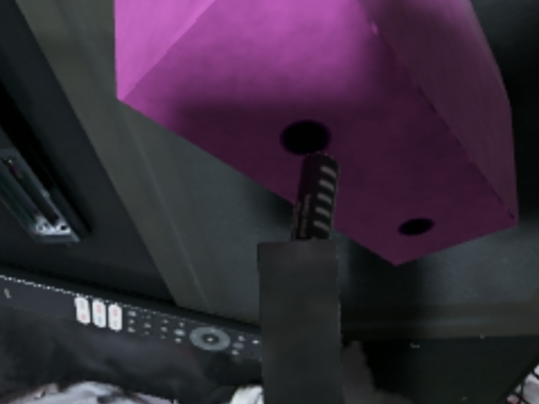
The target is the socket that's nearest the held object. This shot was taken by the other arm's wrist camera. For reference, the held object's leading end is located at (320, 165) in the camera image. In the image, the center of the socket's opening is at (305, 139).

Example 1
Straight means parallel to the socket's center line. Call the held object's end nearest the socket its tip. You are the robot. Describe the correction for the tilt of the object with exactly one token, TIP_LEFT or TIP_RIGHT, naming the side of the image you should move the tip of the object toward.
TIP_LEFT
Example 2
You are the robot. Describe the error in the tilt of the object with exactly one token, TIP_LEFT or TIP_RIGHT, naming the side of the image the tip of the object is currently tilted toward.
TIP_RIGHT
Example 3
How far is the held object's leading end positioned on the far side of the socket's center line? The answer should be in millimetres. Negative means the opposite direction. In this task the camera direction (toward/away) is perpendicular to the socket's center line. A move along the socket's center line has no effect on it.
-9.5
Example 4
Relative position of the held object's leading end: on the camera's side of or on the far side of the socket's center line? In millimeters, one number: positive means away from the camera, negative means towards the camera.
-9.5
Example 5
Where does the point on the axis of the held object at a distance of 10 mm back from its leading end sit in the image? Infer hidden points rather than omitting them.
(315, 202)
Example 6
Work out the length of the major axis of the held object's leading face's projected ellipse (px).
40
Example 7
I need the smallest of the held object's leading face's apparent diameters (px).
26
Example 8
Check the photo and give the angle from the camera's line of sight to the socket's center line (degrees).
54
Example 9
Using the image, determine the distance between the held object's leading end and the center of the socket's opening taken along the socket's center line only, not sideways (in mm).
14.2
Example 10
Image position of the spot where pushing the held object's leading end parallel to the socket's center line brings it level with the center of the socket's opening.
(317, 112)
